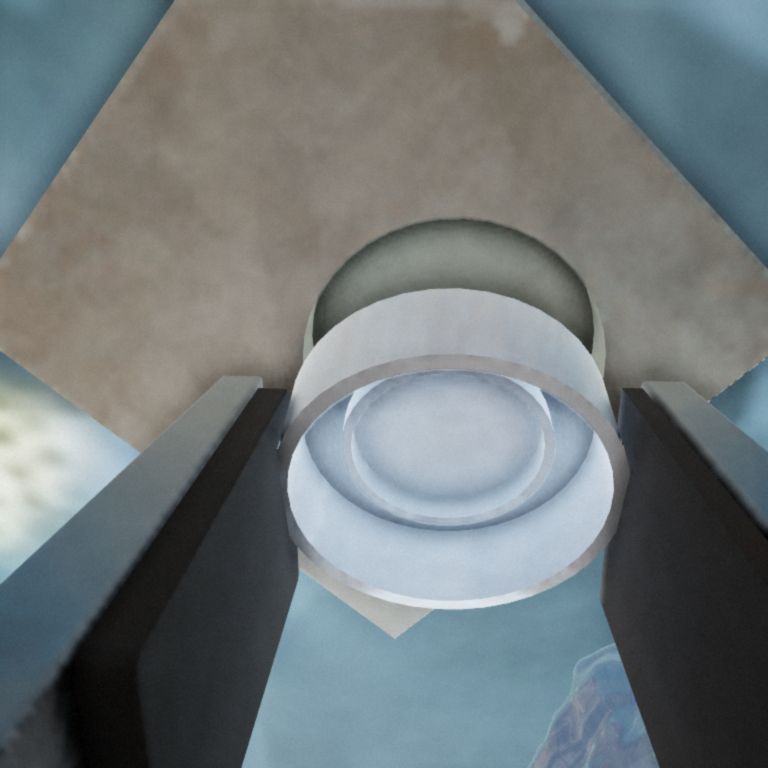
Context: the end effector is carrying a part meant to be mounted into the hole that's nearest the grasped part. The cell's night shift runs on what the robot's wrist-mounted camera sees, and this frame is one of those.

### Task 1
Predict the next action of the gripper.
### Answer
Swing the part's back end 10.2 degrees closer to the camera, pivoting on its leading end. Shift the part 1 mm right and 2 mm closer to the camera. Then slide it straight in.
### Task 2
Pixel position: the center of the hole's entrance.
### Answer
(451, 367)
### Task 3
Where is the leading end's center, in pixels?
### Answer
(446, 420)
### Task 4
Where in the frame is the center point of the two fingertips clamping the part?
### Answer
(446, 489)
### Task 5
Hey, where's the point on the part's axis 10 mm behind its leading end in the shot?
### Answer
(447, 485)
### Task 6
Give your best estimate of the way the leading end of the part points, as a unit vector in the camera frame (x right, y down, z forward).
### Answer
[0.06, -0.60, 0.80]
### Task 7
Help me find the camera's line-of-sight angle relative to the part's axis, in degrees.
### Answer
39.5
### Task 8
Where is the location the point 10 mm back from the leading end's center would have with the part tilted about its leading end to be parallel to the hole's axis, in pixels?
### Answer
(447, 470)
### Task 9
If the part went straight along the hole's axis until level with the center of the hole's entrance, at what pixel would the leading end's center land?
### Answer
(445, 384)
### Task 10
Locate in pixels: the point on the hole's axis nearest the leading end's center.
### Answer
(453, 401)
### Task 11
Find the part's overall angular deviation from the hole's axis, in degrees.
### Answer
10.2
